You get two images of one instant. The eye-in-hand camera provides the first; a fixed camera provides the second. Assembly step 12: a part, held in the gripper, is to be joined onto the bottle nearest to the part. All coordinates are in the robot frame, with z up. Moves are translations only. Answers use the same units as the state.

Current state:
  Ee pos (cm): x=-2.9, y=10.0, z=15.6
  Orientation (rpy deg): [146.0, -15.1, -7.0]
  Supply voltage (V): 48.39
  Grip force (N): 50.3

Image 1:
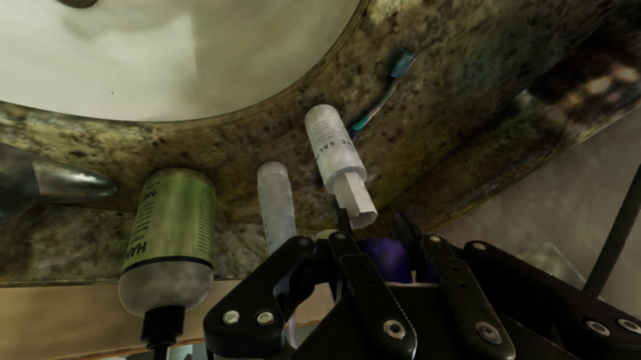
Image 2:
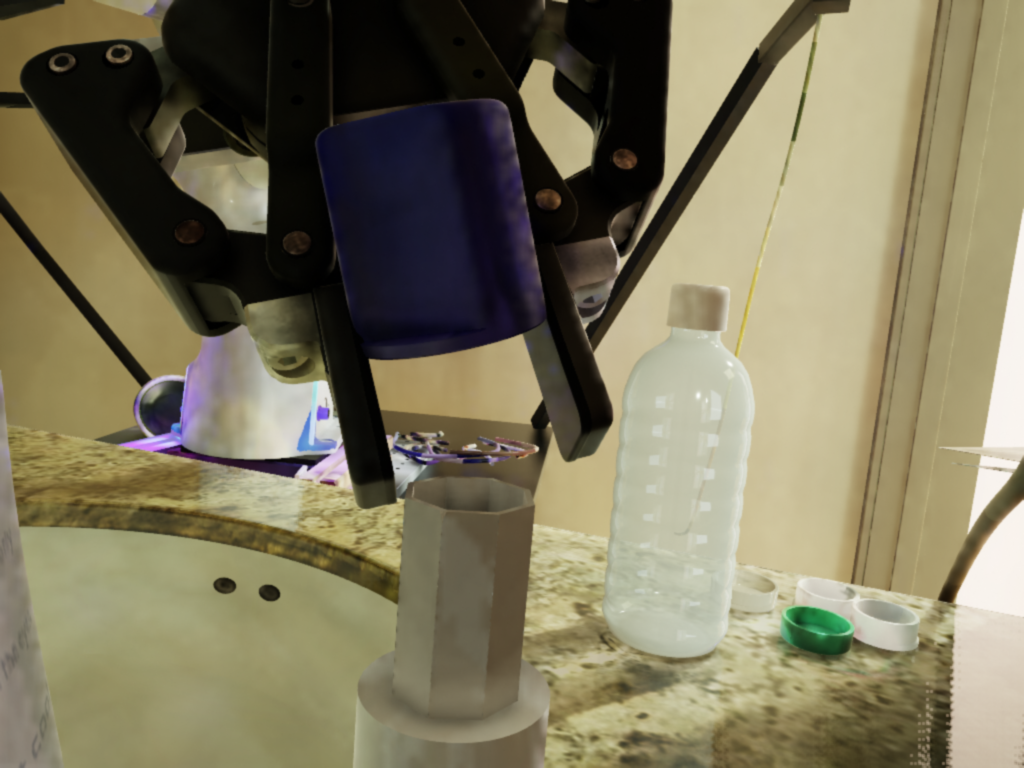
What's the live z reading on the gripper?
15.6 cm
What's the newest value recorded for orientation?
[146.0, -15.1, -7.0]
